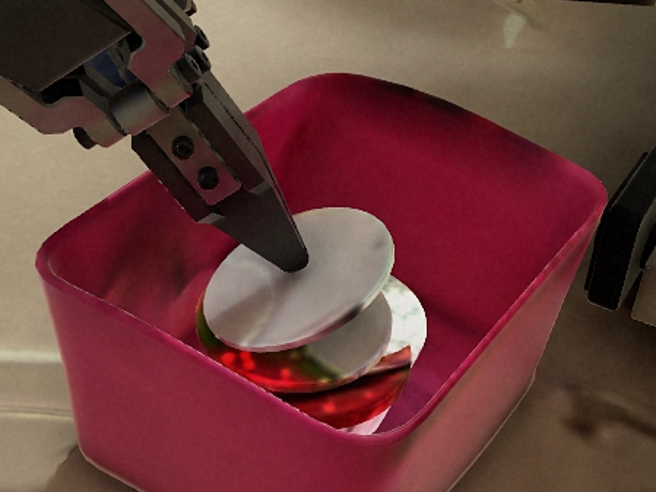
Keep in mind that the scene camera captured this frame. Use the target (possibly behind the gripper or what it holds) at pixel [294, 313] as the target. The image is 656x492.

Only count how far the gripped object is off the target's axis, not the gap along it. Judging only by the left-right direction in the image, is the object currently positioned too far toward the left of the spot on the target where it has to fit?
No

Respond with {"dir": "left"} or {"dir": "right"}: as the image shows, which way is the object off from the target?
{"dir": "right"}

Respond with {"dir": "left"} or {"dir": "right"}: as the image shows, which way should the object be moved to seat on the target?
{"dir": "left"}

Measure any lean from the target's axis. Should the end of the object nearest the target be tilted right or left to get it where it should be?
left

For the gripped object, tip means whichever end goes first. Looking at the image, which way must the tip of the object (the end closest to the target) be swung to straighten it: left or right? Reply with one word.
left

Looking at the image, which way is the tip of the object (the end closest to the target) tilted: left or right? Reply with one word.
right
